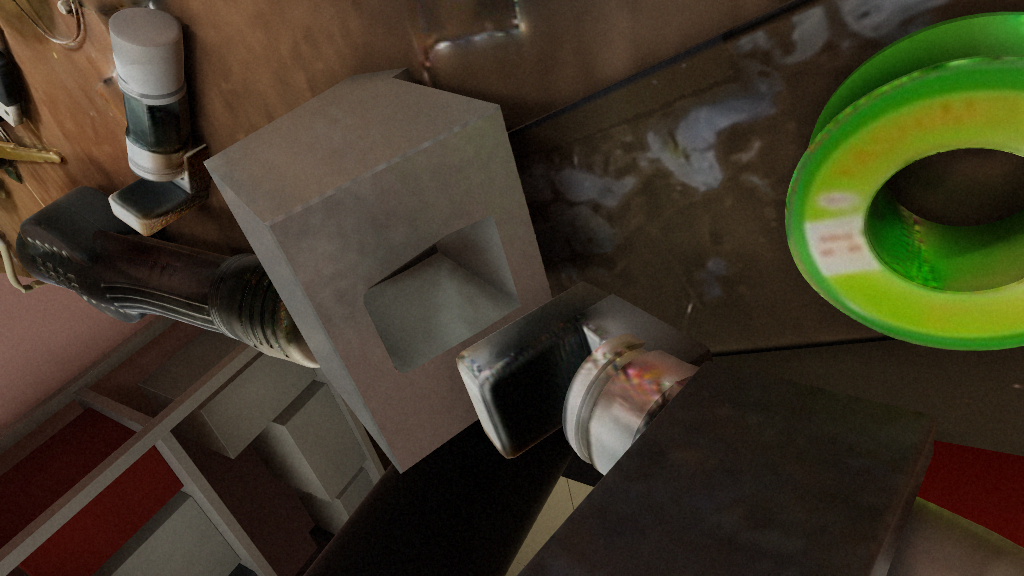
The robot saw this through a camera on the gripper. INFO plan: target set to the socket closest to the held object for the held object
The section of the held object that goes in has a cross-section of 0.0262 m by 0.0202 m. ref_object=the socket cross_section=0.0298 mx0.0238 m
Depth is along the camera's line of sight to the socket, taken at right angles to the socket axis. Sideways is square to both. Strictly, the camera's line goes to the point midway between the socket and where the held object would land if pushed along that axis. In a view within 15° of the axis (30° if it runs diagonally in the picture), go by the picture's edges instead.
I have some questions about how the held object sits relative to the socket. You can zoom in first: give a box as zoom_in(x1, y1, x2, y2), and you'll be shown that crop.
zoom_in(200, 80, 690, 570)
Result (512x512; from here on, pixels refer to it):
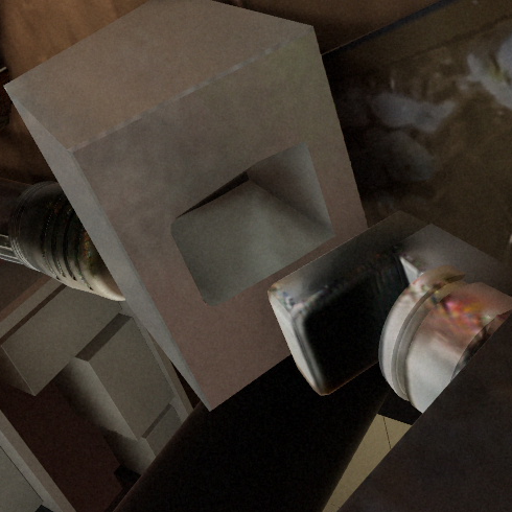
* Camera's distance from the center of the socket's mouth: 12.6 cm
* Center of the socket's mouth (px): (257, 226)
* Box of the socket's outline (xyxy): [170, 140, 333, 304]
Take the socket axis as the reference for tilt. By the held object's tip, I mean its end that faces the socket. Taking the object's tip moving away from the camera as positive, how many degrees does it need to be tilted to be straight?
-6°
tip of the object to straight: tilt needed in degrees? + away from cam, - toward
-6°
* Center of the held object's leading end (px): (345, 289)
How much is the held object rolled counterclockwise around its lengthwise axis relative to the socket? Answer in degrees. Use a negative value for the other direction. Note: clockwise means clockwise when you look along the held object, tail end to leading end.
-2
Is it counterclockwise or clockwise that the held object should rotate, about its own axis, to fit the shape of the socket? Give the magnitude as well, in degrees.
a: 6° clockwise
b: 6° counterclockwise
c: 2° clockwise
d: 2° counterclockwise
d
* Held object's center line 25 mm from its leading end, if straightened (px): (453, 369)
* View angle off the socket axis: 37°
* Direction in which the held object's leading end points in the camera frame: [-0.50, -0.30, 0.81]
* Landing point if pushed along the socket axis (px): (269, 233)
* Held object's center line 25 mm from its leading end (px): (443, 363)
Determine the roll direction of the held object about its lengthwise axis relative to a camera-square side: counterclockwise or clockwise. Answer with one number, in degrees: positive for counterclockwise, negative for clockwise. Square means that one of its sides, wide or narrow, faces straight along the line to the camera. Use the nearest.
-28
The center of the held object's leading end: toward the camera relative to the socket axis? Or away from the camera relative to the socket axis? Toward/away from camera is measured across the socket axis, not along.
Away
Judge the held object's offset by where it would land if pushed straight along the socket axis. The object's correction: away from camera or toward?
Toward the camera.
